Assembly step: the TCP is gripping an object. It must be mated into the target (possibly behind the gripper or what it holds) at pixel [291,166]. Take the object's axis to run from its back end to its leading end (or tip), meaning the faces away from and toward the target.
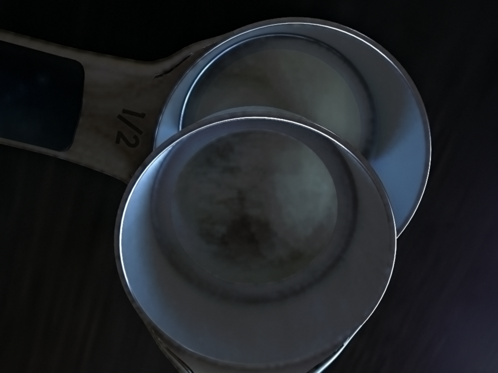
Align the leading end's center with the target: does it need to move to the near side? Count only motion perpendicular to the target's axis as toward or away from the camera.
yes
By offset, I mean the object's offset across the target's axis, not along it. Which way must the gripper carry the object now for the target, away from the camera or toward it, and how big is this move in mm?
Toward the camera, 7.4 mm.
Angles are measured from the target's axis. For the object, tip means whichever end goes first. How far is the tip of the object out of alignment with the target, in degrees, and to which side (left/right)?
2 degrees, right
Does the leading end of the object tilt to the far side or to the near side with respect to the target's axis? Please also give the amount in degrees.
3° to the far side
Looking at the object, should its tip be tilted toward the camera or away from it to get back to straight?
toward
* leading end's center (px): (254, 209)
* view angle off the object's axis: 20°
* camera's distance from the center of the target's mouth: 13.1 cm
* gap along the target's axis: 3.0 mm
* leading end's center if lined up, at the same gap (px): (293, 170)
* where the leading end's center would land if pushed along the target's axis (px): (253, 205)
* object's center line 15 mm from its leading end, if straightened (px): (258, 234)
